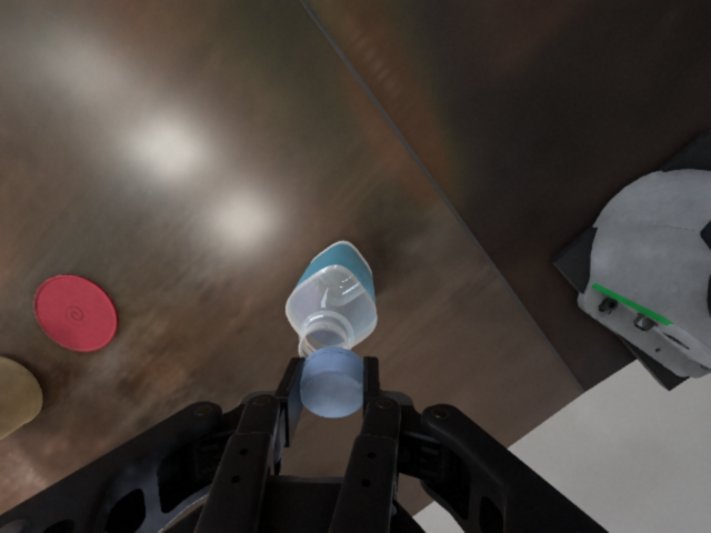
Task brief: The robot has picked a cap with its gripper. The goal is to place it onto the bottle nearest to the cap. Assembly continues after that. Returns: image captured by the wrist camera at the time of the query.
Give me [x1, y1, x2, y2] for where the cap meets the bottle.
[270, 300, 390, 420]
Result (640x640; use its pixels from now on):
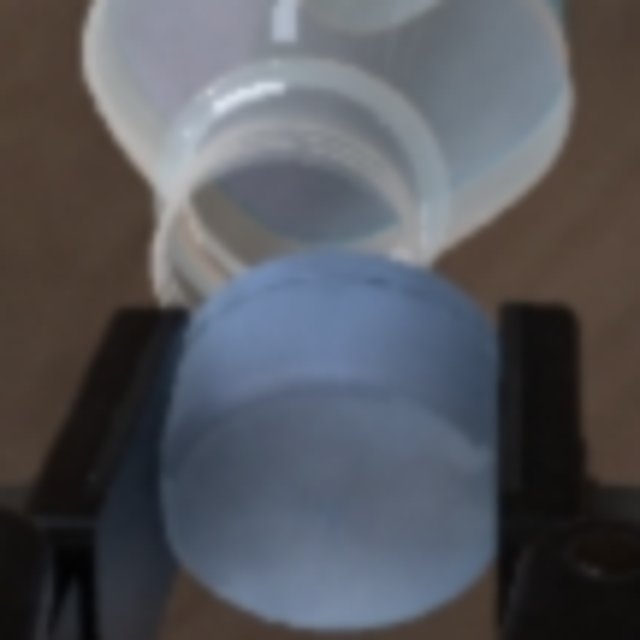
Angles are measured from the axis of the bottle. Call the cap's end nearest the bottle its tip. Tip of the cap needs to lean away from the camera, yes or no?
Yes
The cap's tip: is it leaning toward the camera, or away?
toward
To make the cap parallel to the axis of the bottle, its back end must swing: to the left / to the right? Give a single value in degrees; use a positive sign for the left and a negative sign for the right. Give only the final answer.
2
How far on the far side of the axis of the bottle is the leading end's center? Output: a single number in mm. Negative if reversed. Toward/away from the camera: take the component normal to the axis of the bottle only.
1.4
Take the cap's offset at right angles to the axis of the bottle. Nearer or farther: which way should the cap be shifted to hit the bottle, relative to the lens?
Nearer
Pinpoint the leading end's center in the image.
(344,379)
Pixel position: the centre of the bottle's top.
(284,273)
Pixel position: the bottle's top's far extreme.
(264,390)
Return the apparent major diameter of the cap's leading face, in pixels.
335
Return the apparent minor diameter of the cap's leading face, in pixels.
253
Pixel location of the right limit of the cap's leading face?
(509,403)
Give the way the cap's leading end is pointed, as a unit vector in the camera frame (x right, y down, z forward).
[0.02, -0.44, 0.90]
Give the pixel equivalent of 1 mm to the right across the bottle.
10.0
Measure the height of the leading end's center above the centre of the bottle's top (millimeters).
14.3
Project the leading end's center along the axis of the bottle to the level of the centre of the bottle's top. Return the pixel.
(355,298)
